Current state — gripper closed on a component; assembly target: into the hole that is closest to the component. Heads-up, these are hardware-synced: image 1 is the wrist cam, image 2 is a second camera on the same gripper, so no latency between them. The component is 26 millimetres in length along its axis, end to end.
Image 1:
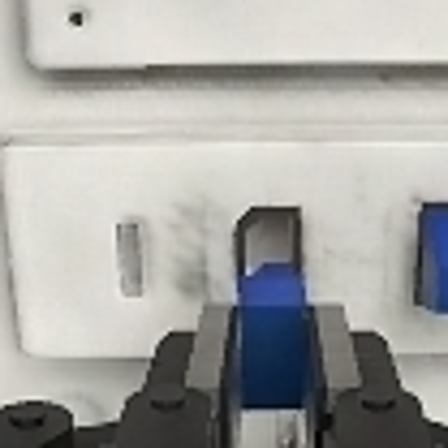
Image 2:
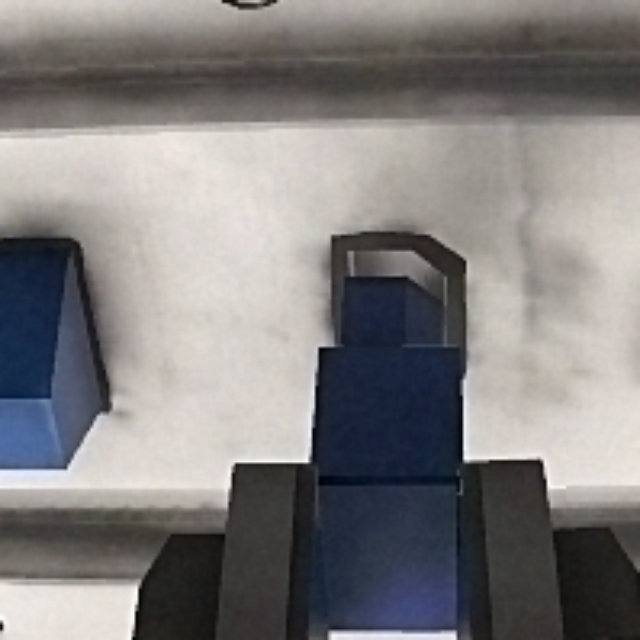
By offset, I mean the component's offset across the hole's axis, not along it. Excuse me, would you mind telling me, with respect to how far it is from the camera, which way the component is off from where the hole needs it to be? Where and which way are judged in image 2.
Too near the camera
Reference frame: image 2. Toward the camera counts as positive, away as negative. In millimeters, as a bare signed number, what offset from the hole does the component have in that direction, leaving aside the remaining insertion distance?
5.4
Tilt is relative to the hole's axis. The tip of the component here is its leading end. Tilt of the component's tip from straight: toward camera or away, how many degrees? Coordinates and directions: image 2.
Toward, 4°
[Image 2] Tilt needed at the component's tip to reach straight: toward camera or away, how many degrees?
Away, 4°
